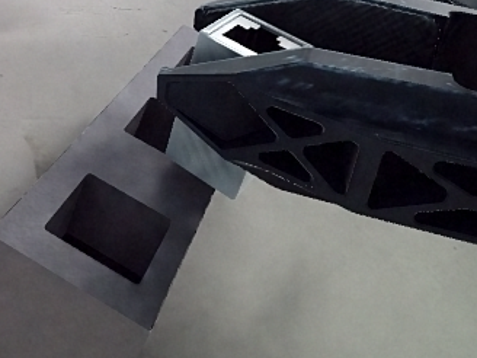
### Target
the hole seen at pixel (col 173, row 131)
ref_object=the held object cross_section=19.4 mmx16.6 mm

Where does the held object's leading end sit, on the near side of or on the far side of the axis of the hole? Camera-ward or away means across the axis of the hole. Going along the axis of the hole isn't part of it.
Near side
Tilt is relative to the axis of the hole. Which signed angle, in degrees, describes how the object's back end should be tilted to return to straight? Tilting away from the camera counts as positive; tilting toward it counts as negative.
+3°
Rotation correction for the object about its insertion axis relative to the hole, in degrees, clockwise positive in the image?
-13
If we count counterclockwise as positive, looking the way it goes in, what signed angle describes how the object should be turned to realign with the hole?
13°
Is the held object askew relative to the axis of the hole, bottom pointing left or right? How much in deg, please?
7 degrees right
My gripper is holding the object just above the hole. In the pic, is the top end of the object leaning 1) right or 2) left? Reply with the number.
2
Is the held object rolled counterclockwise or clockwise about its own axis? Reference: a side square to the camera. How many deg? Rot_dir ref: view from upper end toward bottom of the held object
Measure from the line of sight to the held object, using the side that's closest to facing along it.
18 degrees clockwise
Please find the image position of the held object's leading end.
(215, 160)
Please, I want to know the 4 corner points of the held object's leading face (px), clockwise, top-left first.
(163, 156), (200, 124), (265, 164), (233, 202)
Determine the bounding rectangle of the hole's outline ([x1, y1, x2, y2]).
[122, 95, 219, 172]
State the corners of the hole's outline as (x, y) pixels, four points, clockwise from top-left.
(151, 95), (219, 132), (198, 172), (122, 130)
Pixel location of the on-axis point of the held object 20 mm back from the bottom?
(238, 95)
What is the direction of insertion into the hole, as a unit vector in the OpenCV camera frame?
[-0.33, 0.79, 0.52]
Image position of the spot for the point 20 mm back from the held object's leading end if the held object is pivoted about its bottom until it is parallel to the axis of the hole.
(249, 97)
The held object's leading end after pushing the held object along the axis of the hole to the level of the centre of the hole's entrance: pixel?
(209, 172)
